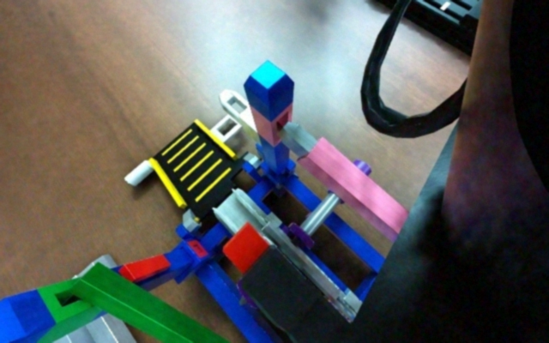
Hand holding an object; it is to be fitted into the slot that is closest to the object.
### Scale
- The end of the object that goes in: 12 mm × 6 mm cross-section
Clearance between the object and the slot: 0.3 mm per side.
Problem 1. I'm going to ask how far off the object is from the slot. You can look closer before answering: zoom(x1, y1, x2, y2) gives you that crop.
zoom(220, 80, 350, 210)
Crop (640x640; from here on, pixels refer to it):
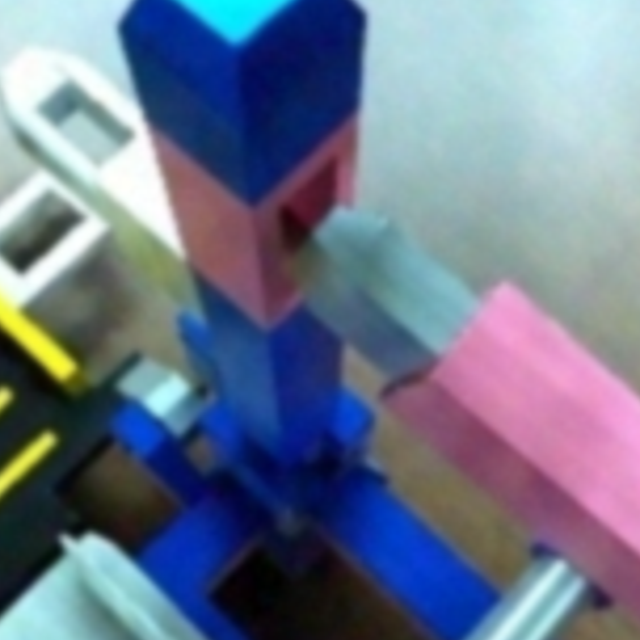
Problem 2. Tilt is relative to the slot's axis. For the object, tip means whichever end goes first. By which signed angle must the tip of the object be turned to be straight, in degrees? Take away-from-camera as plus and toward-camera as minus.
+18°
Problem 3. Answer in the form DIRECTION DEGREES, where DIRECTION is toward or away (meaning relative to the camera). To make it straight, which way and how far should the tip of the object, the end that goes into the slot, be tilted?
away 18
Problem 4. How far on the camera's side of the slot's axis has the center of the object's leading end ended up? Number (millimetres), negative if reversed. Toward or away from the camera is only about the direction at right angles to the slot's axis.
5.3
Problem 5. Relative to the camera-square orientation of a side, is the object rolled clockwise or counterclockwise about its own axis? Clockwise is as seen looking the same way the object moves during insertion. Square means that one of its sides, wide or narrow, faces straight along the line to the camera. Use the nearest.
Clockwise
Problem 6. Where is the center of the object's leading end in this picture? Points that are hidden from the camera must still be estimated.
[309, 237]
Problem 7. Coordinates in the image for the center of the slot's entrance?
[308, 232]
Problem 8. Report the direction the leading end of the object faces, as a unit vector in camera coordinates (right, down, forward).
[-0.77, -0.63, -0.09]
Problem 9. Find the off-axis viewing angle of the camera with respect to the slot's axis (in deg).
71
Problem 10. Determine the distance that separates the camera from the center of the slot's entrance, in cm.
8.2 cm
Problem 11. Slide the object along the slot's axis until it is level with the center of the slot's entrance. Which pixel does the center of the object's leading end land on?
[290, 220]
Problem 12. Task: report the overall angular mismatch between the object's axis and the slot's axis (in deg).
18
